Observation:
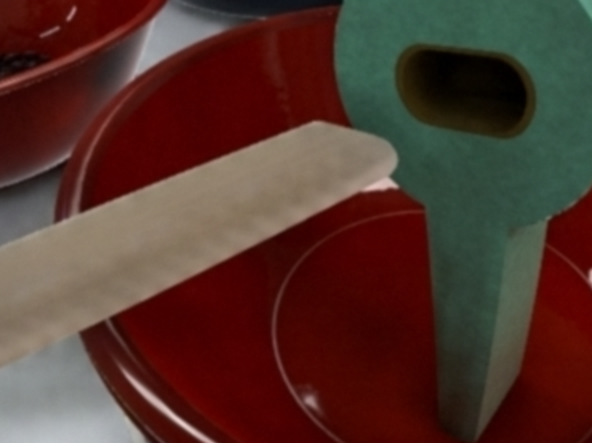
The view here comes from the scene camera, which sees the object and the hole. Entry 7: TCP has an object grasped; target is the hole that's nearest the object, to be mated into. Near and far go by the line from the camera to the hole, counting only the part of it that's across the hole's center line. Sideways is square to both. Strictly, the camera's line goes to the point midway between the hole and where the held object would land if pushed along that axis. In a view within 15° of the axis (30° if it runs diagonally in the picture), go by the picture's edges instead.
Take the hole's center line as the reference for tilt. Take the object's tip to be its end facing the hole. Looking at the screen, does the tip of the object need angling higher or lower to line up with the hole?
Higher
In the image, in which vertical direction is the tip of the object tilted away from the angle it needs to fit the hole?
Down
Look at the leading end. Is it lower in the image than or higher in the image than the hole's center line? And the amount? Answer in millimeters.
3 mm higher
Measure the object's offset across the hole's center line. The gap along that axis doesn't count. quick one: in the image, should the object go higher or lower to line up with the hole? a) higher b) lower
b
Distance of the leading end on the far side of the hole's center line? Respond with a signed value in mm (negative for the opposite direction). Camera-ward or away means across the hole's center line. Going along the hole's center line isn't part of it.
+1
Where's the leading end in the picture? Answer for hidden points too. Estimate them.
(354, 146)
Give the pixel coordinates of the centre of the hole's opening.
(462, 91)
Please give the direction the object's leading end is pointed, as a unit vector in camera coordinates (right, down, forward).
[0.74, -0.32, 0.59]
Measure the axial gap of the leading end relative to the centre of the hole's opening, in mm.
22
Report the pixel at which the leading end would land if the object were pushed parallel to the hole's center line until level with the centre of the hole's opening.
(443, 79)
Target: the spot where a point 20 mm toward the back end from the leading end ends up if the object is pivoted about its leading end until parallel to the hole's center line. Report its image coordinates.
(227, 241)
